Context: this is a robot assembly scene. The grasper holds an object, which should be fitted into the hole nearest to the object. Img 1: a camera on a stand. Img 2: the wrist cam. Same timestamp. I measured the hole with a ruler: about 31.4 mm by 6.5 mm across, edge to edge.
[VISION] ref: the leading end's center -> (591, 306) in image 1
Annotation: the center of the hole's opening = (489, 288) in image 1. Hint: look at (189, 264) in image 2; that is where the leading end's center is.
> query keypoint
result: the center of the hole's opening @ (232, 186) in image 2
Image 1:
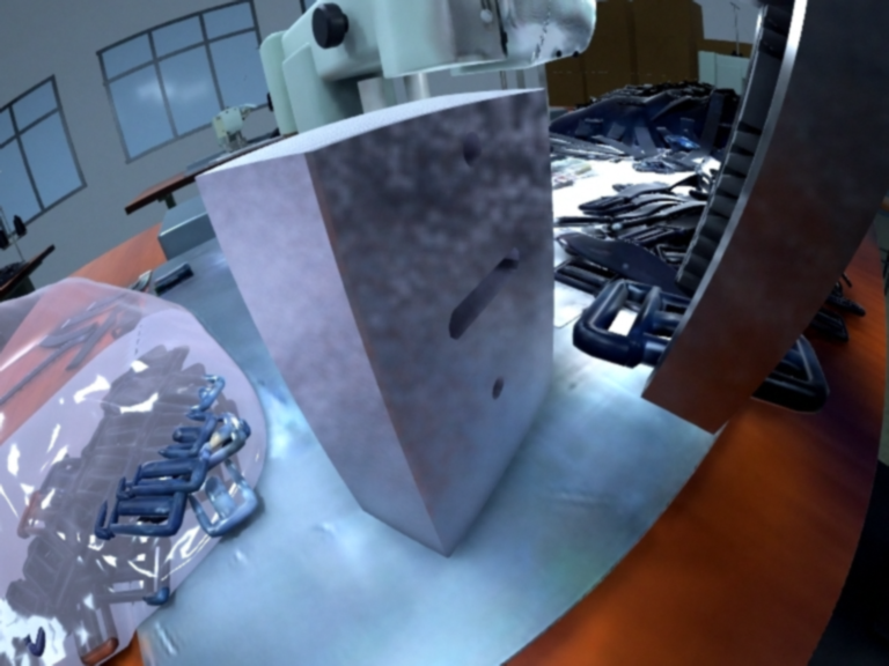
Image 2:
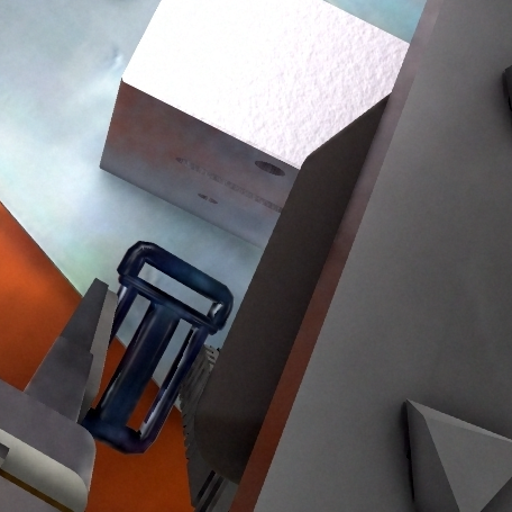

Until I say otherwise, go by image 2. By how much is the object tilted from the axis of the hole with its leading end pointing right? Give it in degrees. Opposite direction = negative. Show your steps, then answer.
Leading end at (189, 264)
30 mm back along its center line: (127, 382)
If it were straight, that would be at (133, 385)
The difference has a component of 7.3 px left
At about 4.49 px/mm, that's 7.3 / 4.49 = 1.6 mm
Its back end leans asin(1.6 / 30) = 3° that way, so its leading end points right
So: 3

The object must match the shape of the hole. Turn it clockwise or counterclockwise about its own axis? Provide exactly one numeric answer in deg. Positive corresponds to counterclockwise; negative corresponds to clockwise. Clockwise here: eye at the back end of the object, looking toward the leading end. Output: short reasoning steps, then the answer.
Across its leading end, its midline runs from (141, 235) to (236, 291)
Matched to the hole, that would run from (139, 235) to (239, 292)
So it's rolled about 11° clockwise
So: 11

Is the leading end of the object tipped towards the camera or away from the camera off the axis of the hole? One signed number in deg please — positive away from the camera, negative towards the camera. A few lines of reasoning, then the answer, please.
If it were straight, the object would be seen about 85° from end-on
It's seen about 85° from end-on
Its back end leans 85 - 85 = 0°
So: 0

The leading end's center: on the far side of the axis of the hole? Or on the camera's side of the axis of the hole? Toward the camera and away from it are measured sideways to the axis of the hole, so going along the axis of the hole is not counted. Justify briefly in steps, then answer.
Image 2: leading end at (189, 264), hole at (232, 186)
Image 1: leading end at (591, 306), hole at (489, 288)
Let g be the gap along the axis, d the offset away from image 2's camera, and s the offset to the right in image 2
s ≈ -1.8 mm
In image 2 it looks 20.9 mm out along the axis: 0.97 g + 0.22 d = 20.9
In image 1 it looks -0.4 mm across the axis (down is positive): 0.71 d - 0.7 s = -0.4
Solving: g = 22.1 mm, d = -2.3 mm
So: Camera's side

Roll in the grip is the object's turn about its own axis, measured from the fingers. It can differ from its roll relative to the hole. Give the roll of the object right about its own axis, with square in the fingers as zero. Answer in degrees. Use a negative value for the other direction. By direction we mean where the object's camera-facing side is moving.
12

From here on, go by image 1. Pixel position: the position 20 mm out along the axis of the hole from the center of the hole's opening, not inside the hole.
(583, 307)

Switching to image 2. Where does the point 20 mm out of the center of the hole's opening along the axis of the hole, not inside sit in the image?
(199, 260)

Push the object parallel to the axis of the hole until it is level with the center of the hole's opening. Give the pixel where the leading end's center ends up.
(227, 181)

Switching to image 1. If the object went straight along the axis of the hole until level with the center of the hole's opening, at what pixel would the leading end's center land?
(483, 285)
